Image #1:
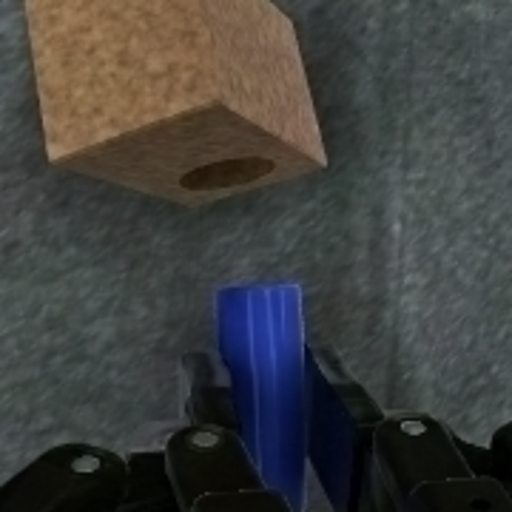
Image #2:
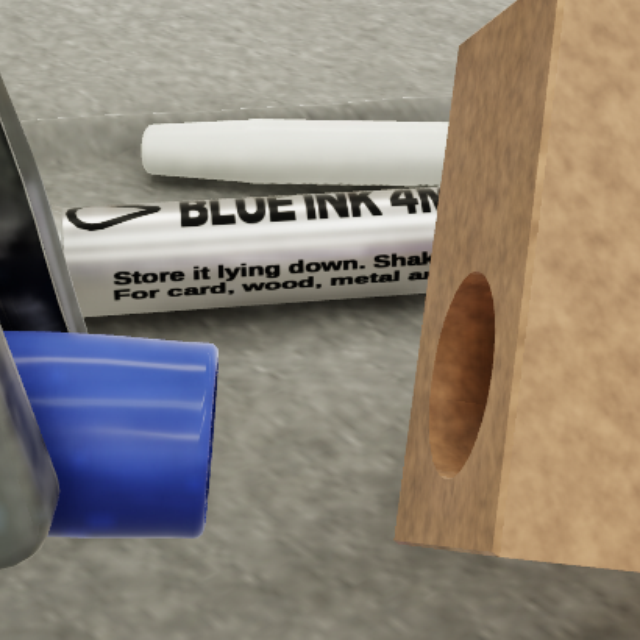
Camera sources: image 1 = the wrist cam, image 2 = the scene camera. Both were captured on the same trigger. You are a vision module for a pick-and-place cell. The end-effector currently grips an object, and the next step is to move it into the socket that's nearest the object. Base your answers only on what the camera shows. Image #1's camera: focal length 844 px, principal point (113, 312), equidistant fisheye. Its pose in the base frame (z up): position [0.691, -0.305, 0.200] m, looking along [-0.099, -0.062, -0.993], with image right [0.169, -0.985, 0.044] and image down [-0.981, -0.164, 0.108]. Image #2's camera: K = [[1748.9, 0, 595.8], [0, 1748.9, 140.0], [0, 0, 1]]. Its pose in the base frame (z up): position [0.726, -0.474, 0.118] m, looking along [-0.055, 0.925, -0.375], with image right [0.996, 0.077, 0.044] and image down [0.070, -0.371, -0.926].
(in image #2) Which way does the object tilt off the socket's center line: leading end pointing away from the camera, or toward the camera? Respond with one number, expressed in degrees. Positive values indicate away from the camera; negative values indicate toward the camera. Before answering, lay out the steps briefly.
If it were straight, the object would be seen about 81° from end-on
It's seen about 91° from end-on
Its back end leans 91 - 81 = 10° away from the camera, so its leading end points toward the camera
Answer: -10

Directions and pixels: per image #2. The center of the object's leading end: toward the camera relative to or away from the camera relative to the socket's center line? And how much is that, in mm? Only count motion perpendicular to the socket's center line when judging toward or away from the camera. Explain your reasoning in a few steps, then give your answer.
Image #2: leading end at (211, 440), socket at (460, 374)
Image #1: leading end at (257, 286), socket at (227, 174)
Let g be the gap along the axis, d the offset away from image #2's camera, and s the offset downward in image #2
s ≈ 8.9 mm
In image #2 it looks 21.0 mm out along the axis: 0.96 g + 0.28 d - 0.01 s = 21.0
In image #1 it looks 1.6 mm across the axis (right is positive): -0.95 d + 0.31 s = 1.6
Solving: g = 21.6 mm, d = 1.2 mm
Answer: Away, 1.2 mm

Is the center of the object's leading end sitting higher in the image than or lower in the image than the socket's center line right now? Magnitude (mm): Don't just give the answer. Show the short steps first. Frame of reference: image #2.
Leading end at (211, 440), socket at (460, 374)
Gap along the axis ≈ 21.6 mm
Pushed straight in, it lands at (443, 469)
Its miss has a component of 96.4 px down in the image
Scale that way ≈ 10.86 px/mm
Offset = 96.4 / 10.86 = 8.9 mm
Answer: Lower, 8.9 mm
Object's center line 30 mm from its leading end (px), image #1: (263, 433)
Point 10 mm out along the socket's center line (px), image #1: (237, 223)
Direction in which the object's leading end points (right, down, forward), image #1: [-0.05, -1.00, -0.02]
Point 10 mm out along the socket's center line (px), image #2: (356, 359)
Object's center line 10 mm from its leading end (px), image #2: (95, 435)
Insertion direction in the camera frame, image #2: [0.93, 0.18, 0.33]
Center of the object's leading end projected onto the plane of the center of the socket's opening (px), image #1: (237, 184)

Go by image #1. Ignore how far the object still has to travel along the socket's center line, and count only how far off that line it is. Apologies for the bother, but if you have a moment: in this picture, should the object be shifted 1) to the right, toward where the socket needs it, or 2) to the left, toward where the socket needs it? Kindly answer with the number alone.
2

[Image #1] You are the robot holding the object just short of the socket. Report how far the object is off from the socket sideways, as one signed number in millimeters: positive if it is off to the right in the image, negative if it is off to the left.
+1.5 mm
